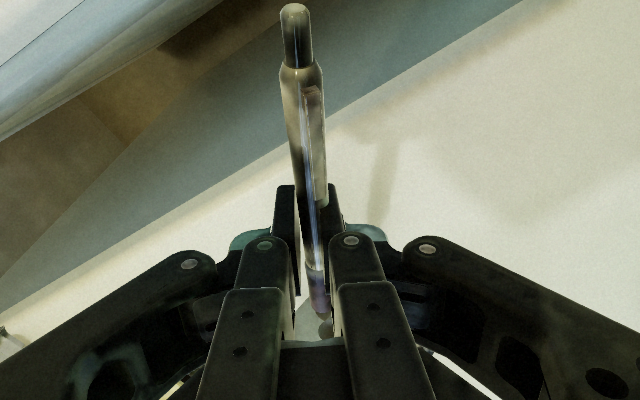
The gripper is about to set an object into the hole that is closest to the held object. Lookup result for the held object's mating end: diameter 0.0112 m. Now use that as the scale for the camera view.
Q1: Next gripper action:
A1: Swing the object's tail end 5 deg left, pivoting on its leading end. Shift the object 1 mm right and 2 mm away from the camera. Then slide it straight in.
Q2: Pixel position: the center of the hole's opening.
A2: [329, 330]
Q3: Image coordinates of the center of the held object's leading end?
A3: [324, 318]
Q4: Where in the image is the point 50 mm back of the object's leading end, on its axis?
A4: [319, 257]
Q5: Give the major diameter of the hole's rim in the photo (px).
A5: 24 px
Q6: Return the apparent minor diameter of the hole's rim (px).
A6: 22 px
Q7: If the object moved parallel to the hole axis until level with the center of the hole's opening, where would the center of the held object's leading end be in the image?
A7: [328, 334]
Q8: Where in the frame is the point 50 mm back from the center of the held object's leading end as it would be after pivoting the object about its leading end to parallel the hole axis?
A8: [308, 259]
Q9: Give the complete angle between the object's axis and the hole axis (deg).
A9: 5 deg
